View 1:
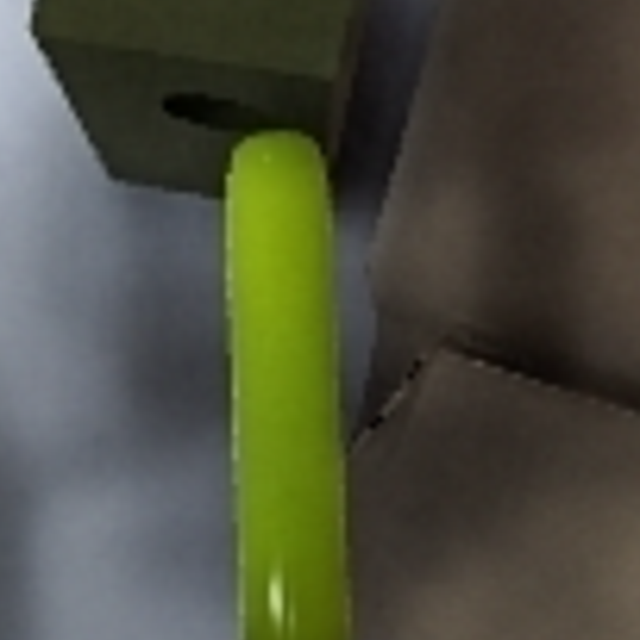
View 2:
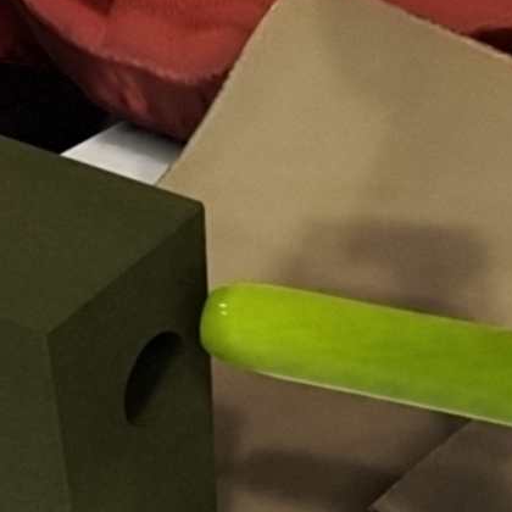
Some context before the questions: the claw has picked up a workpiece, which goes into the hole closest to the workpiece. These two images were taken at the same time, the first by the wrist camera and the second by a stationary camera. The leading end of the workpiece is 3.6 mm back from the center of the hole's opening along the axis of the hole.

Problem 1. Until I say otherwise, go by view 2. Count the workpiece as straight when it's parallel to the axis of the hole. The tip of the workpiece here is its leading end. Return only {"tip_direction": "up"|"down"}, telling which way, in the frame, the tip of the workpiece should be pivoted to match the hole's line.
{"tip_direction": "up"}
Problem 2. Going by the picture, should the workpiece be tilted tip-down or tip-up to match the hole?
tip-up
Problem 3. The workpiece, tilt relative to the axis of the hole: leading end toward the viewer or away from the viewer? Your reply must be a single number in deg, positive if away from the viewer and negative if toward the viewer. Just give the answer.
-11.4
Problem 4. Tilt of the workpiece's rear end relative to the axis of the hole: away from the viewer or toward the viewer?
Away
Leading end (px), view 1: (274, 138)
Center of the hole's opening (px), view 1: (217, 114)
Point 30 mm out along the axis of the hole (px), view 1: (164, 360)
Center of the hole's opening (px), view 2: (155, 380)
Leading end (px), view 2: (207, 317)
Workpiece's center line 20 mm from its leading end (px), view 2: (354, 346)
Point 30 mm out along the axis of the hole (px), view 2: (352, 459)
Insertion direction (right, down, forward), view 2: [-0.86, -0.34, 0.39]
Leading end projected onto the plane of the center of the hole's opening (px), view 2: (185, 309)
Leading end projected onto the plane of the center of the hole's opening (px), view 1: (281, 107)
